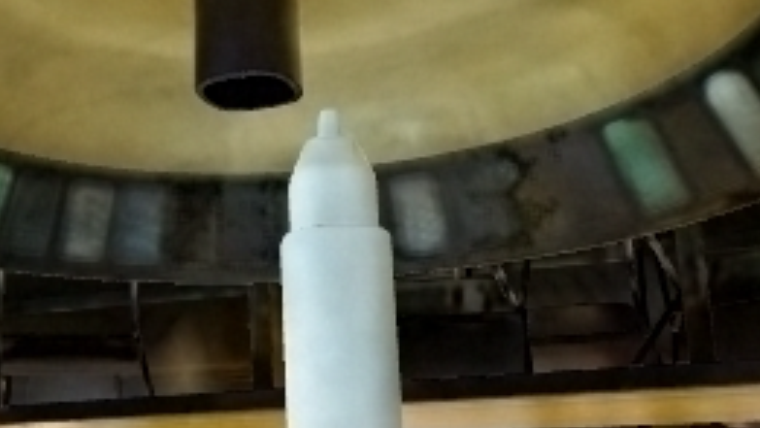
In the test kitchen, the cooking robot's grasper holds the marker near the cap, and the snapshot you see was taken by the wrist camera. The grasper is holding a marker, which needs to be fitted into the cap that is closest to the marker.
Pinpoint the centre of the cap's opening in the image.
(248, 92)
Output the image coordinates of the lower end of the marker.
(328, 110)
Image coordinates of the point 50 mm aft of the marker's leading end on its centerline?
(342, 389)
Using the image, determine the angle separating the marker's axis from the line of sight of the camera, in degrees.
63 degrees
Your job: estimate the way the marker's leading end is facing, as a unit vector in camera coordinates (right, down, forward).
[0.00, -0.94, 0.34]
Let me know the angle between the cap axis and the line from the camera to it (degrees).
69 degrees
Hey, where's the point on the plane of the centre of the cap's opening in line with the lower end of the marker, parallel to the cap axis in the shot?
(327, 97)
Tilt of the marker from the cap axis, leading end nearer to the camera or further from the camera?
Further
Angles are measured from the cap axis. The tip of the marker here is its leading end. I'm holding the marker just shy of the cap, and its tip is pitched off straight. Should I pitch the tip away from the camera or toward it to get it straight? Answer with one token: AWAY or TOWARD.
TOWARD
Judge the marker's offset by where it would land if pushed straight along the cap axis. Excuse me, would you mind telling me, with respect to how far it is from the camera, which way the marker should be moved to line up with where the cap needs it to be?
Nearer the camera
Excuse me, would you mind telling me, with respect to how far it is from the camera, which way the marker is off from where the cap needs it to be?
Too far from the camera
